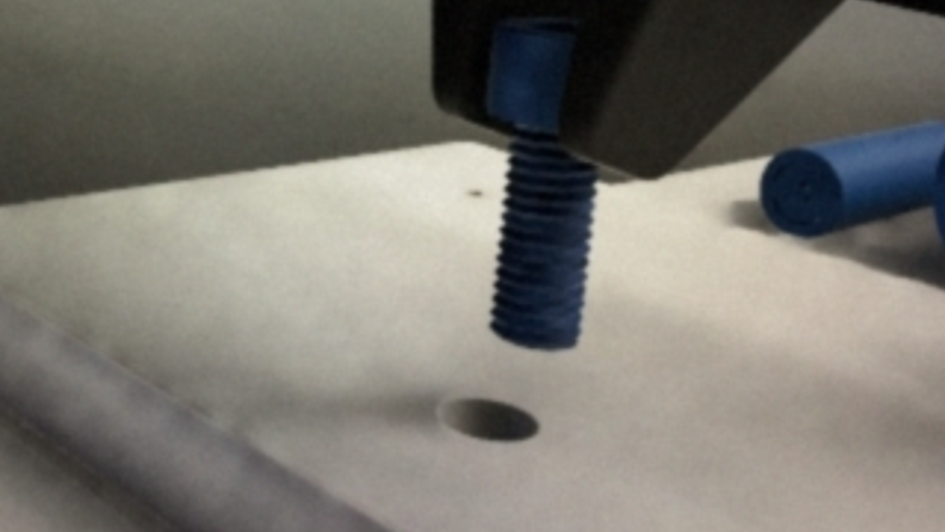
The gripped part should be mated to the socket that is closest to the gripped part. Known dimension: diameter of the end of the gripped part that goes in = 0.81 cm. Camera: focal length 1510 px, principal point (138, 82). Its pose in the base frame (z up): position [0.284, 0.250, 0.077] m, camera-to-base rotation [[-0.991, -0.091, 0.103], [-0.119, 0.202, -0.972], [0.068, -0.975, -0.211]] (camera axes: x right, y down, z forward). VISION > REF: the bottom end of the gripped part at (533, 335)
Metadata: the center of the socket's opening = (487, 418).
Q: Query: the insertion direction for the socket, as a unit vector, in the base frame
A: [0.00, 0.00, -1.00]
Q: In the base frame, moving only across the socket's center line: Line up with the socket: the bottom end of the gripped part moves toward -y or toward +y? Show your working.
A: Move to the right ≈ -3.1 mm, along [-0.99, 0.16, 0.00]
Move further from the camera ≈ -2.2 mm, along [-0.16, -0.99, 0.00]
y: -3.1 × 0.16 + -2.2 × -0.99 = 1.7 mm
=> +y
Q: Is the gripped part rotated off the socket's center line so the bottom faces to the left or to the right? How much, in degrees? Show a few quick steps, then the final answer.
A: Bottom at (533, 335)
20 mm back along its center line: (557, 122)
If it were straight, that would be at (561, 124)
The difference has a component of 4.0 px to the left
At about 11.67 px/mm, that's 4.0 / 11.67 = 0.3 mm
Its top leans asin(0.3 / 20) = 1° that way, so its bottom points to the right
=> Right, 1°
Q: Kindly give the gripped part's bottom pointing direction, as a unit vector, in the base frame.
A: [-0.01, 0.02, -1.00]
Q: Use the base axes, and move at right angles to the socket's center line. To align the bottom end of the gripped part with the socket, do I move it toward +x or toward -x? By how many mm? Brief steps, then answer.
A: Move to the right ≈ -3.1 mm, along [-0.99, 0.16, 0.00]
Move further from the camera ≈ -2.2 mm, along [-0.16, -0.99, 0.00]
x: -3.1 × -0.99 + -2.2 × -0.16 = 3.4 mm
=> +x, 3.4 mm
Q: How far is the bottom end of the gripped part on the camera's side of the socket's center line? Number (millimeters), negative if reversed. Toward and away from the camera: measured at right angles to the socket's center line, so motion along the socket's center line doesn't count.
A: -2.2
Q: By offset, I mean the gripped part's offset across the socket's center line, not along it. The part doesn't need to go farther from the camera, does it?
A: No, it doesn't.
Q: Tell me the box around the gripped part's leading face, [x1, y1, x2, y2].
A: [488, 320, 579, 352]
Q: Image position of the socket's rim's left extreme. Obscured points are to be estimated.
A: (437, 409)
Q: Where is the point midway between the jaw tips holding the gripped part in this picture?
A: (556, 152)
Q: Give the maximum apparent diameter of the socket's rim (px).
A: 101 px
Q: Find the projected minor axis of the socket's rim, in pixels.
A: 39 px
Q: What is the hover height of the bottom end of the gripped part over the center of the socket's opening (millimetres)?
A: 7.8 mm
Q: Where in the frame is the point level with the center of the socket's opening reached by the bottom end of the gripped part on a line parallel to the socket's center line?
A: (523, 415)
